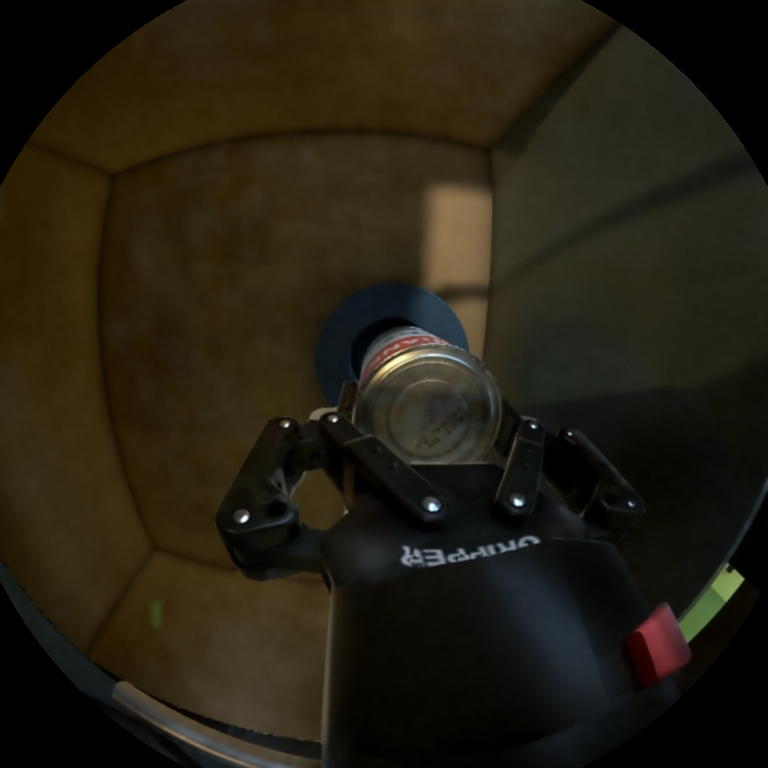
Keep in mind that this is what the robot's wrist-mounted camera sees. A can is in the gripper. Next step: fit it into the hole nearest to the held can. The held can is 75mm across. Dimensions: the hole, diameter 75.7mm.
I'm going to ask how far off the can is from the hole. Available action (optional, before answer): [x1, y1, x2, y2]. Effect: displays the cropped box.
[250, 270, 470, 490]
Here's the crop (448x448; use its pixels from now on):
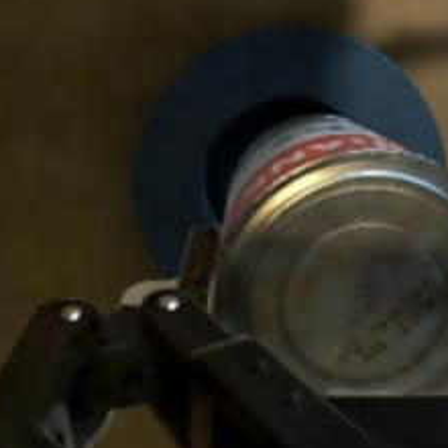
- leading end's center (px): (318, 206)
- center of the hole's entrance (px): (293, 188)
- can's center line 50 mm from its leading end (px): (334, 239)
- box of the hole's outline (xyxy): [201, 96, 382, 276]
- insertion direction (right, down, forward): [-0.06, -0.25, 0.97]
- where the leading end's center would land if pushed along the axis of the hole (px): (317, 204)
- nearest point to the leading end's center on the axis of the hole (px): (294, 190)
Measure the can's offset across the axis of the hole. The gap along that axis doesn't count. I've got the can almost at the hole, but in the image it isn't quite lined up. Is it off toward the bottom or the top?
bottom
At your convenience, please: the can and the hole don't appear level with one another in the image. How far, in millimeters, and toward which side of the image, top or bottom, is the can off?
Toward the bottom, 6.9 mm
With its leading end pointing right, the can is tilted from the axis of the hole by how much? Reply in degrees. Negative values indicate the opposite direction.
+2
